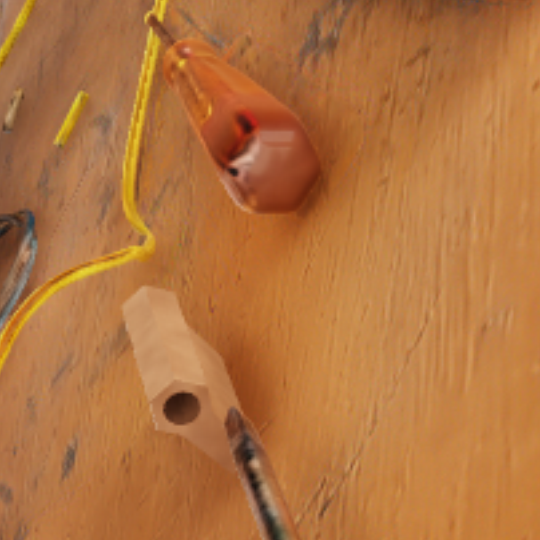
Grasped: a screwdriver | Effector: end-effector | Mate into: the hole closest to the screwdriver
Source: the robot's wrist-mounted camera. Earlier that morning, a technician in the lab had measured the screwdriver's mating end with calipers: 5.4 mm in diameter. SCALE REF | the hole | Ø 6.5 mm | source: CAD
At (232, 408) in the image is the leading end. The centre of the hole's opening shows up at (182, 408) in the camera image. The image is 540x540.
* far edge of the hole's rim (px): (187, 423)
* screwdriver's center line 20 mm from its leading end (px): (256, 472)
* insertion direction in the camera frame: [-0.24, -0.56, 0.79]
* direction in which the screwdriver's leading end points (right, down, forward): [-0.25, -0.57, 0.78]
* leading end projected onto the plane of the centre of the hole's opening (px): (220, 377)
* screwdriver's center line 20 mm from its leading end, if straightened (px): (255, 471)

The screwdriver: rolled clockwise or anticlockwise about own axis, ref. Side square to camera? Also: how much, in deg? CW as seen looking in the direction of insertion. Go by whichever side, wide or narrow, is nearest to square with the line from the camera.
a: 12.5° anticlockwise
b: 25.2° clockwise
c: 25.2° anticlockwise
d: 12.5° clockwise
c

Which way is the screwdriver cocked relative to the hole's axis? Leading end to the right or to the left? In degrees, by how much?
0.4° left

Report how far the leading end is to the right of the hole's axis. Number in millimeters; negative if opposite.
8

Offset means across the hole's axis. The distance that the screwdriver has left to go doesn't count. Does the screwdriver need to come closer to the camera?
No.
